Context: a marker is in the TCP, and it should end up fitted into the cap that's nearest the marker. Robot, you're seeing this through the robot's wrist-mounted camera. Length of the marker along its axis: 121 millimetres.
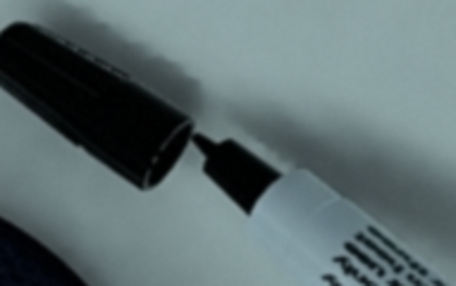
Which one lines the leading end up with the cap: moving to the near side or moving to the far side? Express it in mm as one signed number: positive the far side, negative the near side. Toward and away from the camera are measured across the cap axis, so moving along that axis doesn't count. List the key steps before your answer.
Leading end at [195, 137], cap at [169, 155]
Gap along the axis ≈ 2.8 mm
Pushed straight in, it lands at [181, 127]
Its miss has a component of 5.9 px to the near side
Scale that way ≈ 1.39 px/mm
Offset = 5.9 / 1.39 = 4.2 mm
Answer: 4.2
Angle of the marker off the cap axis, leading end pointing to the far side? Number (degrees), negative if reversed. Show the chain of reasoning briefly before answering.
If it were straight, the marker would be seen about 78° from end-on
It's seen about 60° from end-on
Its back end leans 78 - 60 = 18° to the near side, so its leading end points to the far side
Answer: 18
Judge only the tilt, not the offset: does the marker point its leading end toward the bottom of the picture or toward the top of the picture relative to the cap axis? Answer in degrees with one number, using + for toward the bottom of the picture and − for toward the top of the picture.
-5
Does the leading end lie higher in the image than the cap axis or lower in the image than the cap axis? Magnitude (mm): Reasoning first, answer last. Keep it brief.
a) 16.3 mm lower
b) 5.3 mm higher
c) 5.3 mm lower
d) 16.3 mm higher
Leading end at [195, 137], cap at [169, 155]
Gap along the axis ≈ 2.8 mm
Pushed straight in, it lands at [181, 127]
Its miss has a component of 29.7 px toward the top of the picture
Scale that way ≈ 5.65 px/mm
Offset = 29.7 / 5.65 = 5.3 mm
Answer: b
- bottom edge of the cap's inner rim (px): [148, 186]
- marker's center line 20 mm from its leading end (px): [279, 205]
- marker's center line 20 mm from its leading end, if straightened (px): [293, 202]
